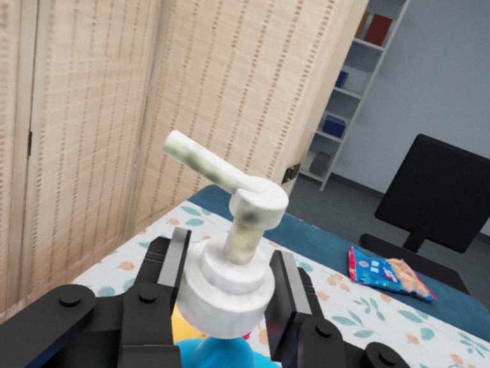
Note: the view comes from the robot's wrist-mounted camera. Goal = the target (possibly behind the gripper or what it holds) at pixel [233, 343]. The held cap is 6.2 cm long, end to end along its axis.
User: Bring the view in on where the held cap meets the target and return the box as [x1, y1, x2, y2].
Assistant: [90, 128, 330, 368]
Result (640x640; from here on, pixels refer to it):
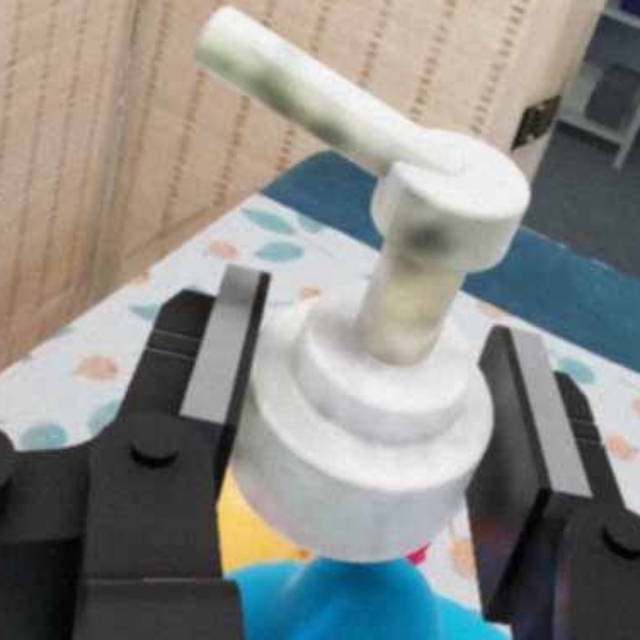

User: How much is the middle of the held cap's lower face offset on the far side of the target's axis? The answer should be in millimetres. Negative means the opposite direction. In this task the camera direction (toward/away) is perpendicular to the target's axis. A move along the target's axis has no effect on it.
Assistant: -14.0

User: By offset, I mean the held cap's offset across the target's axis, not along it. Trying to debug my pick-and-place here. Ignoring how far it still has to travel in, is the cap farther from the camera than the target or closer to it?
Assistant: Closer

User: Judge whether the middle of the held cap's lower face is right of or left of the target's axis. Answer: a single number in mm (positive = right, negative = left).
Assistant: -13.1

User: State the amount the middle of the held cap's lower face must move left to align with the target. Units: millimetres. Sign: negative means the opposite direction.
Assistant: -13.1

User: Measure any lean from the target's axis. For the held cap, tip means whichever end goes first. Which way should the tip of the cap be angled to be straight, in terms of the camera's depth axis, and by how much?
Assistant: Toward the camera, 7°

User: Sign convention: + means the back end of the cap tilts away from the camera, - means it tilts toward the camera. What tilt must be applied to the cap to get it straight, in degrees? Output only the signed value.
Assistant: +7

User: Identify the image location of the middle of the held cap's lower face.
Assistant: (344, 454)

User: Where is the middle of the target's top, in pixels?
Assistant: (383, 575)

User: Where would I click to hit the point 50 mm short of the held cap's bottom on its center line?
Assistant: (454, 187)

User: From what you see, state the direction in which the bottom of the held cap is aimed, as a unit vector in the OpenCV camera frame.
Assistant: [-0.31, 0.82, 0.49]

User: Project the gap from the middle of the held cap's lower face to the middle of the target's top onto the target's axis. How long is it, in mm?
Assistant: 33.0 mm

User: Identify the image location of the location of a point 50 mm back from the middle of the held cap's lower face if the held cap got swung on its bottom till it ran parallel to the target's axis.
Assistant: (455, 165)

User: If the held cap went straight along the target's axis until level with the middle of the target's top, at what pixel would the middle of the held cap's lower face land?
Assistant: (287, 605)
